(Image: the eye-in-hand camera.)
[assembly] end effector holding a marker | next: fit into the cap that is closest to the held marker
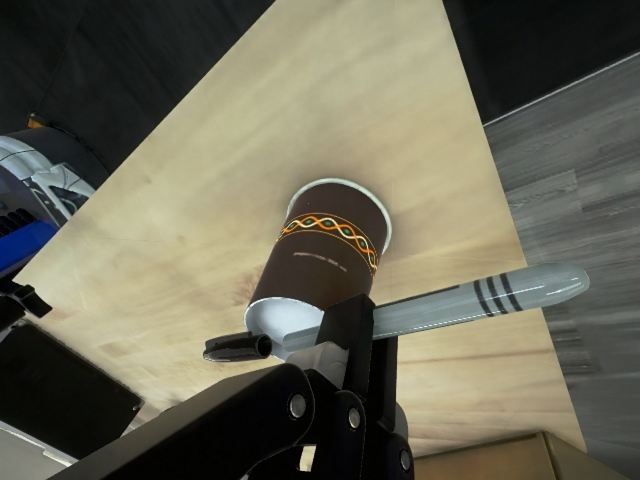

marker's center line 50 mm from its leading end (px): (372, 323)

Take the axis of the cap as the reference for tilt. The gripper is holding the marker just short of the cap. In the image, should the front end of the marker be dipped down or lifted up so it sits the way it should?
up
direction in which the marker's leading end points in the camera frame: [-0.71, 0.38, 0.59]

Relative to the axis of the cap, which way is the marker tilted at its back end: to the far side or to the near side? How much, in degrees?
near side, 10 deg

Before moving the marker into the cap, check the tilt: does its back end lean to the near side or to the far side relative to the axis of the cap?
near side
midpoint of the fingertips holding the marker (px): (362, 317)
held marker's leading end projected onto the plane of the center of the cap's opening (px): (261, 346)
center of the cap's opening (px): (264, 346)

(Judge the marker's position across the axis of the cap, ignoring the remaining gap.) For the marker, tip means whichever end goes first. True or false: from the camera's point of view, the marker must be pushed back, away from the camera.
True

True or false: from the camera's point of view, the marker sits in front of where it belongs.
True
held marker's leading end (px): (289, 342)
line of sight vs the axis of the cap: 45 deg
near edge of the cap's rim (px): (257, 347)
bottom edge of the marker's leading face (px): (290, 352)
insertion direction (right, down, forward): [-0.82, 0.30, 0.48]
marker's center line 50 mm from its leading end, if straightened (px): (383, 329)
